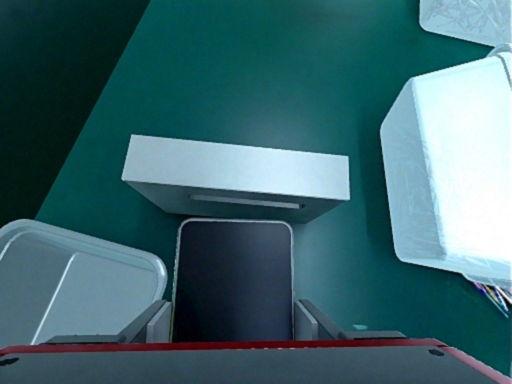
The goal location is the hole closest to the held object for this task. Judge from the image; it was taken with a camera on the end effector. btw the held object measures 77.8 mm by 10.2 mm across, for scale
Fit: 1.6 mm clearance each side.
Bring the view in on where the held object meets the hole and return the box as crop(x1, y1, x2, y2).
crop(130, 124, 390, 384)
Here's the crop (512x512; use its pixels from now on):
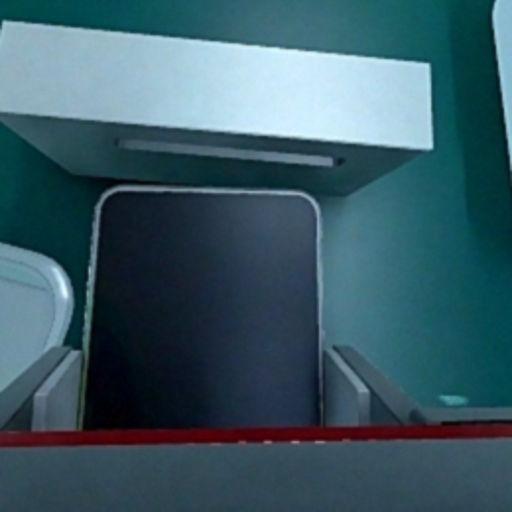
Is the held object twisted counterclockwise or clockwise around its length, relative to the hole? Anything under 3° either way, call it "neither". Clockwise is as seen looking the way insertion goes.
neither
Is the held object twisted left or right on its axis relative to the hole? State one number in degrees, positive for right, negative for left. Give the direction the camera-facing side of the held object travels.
1
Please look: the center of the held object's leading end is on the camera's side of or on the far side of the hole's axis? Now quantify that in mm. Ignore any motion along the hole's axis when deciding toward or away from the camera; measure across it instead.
Unclear from this view: somewhere between 4.0 mm to the camera's side and 9.0 mm to the far side. A closer look or another angle would help.
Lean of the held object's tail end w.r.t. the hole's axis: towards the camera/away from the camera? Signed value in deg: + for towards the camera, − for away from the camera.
-2
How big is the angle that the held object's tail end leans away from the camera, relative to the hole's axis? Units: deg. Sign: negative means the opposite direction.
2
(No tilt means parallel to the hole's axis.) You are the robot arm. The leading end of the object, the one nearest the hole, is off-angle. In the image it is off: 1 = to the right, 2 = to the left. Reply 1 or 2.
2
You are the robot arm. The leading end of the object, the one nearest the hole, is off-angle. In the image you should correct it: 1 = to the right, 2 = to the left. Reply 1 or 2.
1
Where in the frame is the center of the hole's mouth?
[229, 153]
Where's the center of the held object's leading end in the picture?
[210, 187]
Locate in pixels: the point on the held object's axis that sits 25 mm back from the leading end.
[208, 260]
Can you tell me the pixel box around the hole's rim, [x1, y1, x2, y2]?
[109, 137, 348, 167]
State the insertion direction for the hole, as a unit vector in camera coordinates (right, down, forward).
[0.07, -0.96, 0.28]
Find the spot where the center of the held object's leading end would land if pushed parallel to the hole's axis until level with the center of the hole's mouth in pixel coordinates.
[213, 155]
